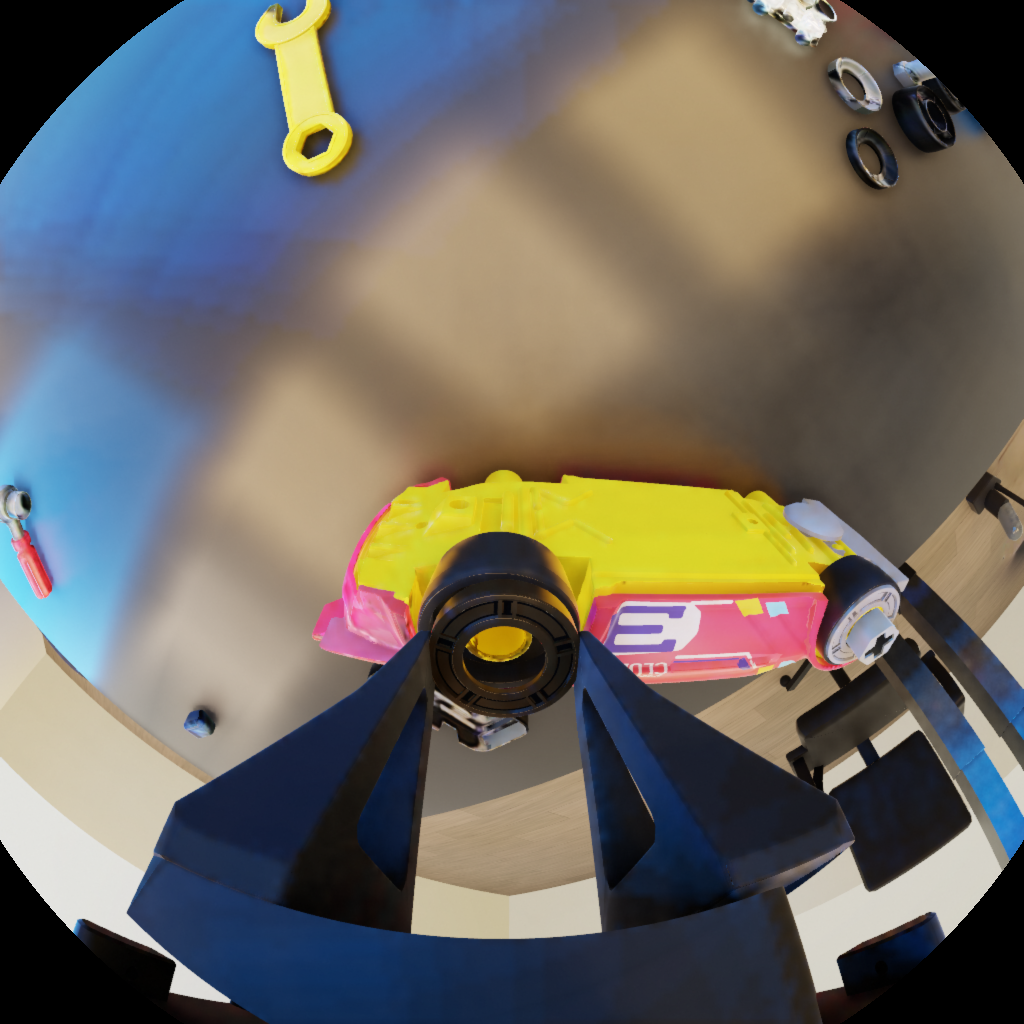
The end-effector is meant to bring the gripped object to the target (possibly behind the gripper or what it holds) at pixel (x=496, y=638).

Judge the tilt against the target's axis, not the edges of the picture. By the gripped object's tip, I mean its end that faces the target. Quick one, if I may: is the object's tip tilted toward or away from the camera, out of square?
Away
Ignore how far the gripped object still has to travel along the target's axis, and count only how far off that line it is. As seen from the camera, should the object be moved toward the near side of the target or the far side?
far
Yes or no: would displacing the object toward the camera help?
No
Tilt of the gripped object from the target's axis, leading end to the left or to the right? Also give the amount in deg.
1° left
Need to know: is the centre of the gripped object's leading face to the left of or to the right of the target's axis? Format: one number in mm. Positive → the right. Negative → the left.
2.1
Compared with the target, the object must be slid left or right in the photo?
Left
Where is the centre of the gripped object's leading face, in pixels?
(504, 643)
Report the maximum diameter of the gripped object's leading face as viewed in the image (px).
144
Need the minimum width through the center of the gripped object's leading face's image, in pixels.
118
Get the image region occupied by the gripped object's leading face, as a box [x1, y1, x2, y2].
[431, 578, 576, 697]
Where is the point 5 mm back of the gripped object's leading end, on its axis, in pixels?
(504, 654)
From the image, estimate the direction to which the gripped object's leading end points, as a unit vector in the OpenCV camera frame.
[-0.02, -0.27, 0.96]
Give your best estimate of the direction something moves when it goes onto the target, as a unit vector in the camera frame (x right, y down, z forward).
[0.00, -0.45, 0.89]
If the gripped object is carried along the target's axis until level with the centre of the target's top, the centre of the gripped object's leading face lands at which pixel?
(504, 626)
